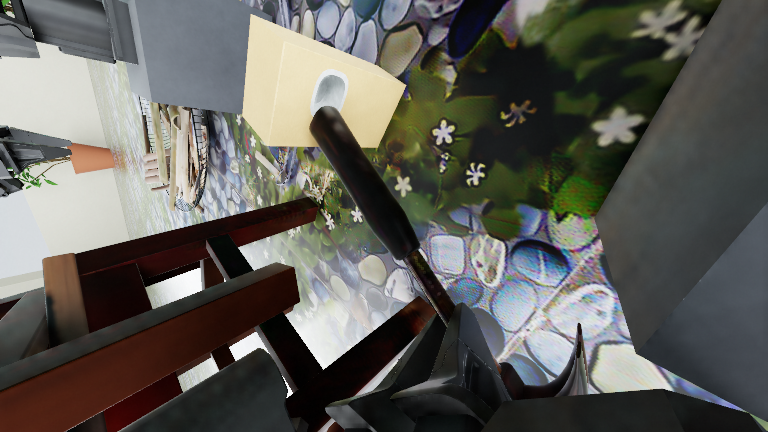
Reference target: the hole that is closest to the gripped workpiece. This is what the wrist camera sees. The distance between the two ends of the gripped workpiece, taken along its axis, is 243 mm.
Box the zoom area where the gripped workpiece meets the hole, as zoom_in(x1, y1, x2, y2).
zoom_in(260, 20, 460, 220)
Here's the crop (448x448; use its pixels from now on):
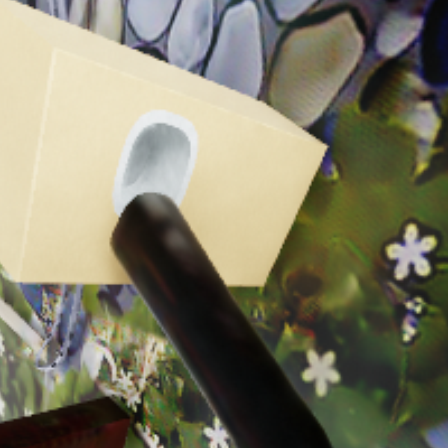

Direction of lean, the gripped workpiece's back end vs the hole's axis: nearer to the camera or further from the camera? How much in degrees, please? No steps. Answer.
3 deg further

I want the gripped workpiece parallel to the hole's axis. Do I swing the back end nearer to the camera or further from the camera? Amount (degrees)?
3 deg nearer

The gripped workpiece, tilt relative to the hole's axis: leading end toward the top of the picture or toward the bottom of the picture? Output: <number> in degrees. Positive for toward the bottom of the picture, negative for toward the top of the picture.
-12

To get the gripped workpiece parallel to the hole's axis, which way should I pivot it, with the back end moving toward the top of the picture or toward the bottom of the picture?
up

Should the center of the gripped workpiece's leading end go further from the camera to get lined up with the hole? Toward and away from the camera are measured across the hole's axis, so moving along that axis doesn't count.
no

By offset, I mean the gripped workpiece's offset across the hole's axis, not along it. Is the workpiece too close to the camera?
No.

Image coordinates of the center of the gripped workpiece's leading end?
(140, 223)

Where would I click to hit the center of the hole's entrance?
(156, 172)

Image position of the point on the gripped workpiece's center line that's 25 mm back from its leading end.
(172, 274)

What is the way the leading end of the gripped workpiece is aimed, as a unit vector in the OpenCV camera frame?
[-0.52, -0.81, 0.27]

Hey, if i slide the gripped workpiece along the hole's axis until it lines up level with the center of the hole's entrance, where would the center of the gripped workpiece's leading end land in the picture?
(135, 219)
